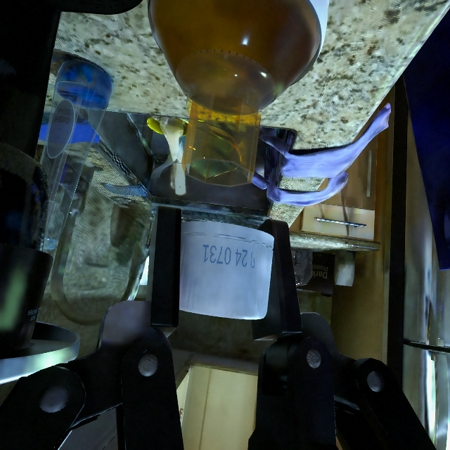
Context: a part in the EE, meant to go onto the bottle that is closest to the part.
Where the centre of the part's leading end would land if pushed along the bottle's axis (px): (234,173)
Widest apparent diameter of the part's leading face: 96 px
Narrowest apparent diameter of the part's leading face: 17 px
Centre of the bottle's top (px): (217,173)
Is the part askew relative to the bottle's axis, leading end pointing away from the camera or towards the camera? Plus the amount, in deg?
Towards, 1 deg
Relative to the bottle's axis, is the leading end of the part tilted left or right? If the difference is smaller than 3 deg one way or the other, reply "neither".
neither
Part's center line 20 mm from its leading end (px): (217,296)
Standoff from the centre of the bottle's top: 20.4 mm
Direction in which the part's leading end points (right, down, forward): [0.13, -0.97, 0.20]
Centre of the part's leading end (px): (226,232)
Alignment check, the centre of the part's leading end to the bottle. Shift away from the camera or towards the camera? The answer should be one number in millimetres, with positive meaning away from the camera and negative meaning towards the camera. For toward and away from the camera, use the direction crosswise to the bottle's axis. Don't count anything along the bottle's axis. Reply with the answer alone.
+3.1
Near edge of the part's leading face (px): (229,223)
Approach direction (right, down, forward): [0.14, -0.97, 0.21]
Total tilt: 1 deg
